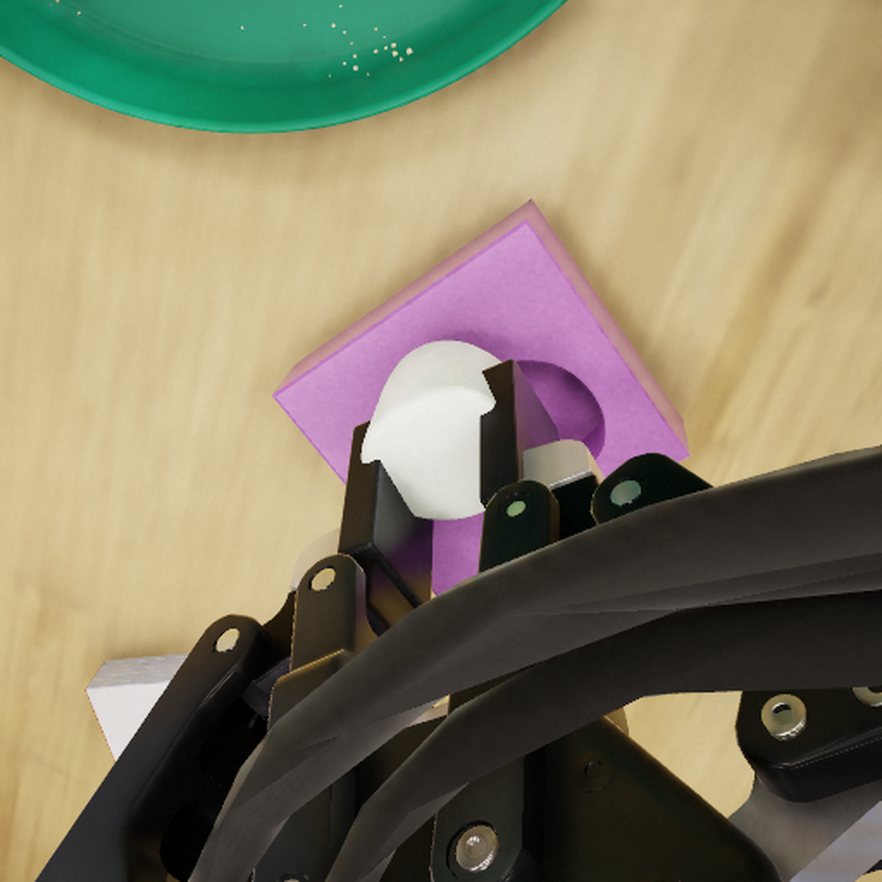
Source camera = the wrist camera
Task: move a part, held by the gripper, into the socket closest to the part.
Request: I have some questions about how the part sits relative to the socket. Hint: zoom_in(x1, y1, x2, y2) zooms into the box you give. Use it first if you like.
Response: zoom_in(250, 110, 730, 590)
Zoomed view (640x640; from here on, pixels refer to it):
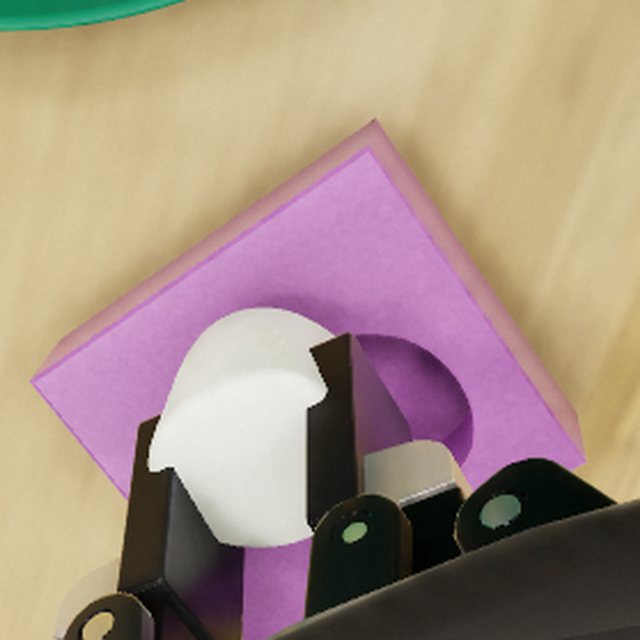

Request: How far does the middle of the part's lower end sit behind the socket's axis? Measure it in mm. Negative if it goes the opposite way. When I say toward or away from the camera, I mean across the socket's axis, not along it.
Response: -5.1

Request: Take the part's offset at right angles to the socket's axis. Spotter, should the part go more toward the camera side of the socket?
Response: No

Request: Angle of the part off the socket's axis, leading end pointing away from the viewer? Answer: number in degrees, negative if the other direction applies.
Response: -1

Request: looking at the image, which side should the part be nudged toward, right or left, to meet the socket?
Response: right

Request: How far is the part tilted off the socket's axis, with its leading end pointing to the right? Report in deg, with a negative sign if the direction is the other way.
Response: 0

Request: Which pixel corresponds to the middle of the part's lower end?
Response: (278, 384)

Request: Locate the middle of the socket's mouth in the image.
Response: (376, 419)

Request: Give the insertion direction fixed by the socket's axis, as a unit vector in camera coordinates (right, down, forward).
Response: [0.13, -0.42, 0.90]

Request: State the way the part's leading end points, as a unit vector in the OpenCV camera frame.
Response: [0.14, -0.43, 0.89]

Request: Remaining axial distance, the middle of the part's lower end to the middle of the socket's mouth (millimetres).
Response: 6.1 mm

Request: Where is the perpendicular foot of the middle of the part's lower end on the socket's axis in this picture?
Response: (374, 435)

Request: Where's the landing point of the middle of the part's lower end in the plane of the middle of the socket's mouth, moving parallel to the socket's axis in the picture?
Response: (283, 370)
